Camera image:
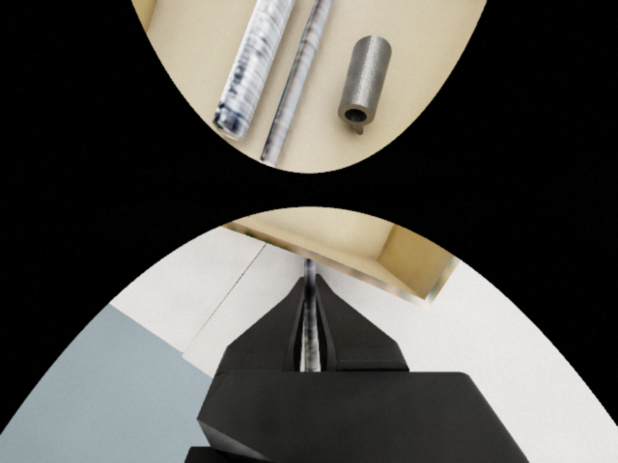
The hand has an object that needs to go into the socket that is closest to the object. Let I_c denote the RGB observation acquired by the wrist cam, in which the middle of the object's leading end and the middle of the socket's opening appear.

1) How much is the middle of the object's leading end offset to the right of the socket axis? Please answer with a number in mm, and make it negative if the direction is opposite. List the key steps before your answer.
Leading end at (309, 258), socket at (355, 115)
Gap along the axis ≈ 95.9 mm
Pushed straight in, it lands at (344, 119)
Its miss has a component of 9.4 px left
Scale that way ≈ 1.57 px/mm
Offset = 9.4 / 1.57 = 6.0 mm
=> -6.0

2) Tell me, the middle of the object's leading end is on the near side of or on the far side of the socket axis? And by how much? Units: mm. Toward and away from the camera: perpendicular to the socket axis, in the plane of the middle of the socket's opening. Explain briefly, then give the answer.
Leading end at (309, 258), socket at (355, 115)
Gap along the axis ≈ 95.9 mm
Pushed straight in, it lands at (344, 119)
Its miss has a component of 5.9 px to the far side
Scale that way ≈ 0.87 px/mm
Offset = 5.9 / 0.87 = 6.8 mm
=> far side, 6.8 mm

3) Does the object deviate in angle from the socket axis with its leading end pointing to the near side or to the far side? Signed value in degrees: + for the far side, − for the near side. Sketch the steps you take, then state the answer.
If it were straight, the object would be seen about 103° from end-on
It's seen about 99° from end-on
Its back end leans 103 - 99 = 4° to the near side, so its leading end points to the far side
=> 4

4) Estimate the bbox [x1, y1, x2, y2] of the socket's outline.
[344, 109, 366, 122]

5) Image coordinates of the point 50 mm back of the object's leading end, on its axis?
(310, 328)

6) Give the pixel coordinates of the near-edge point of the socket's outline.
(357, 109)

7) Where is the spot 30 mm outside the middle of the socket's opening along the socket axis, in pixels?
(342, 164)

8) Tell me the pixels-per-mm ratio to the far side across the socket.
0.9

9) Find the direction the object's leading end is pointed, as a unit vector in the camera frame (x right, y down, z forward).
[-0.02, -1.00, -0.02]
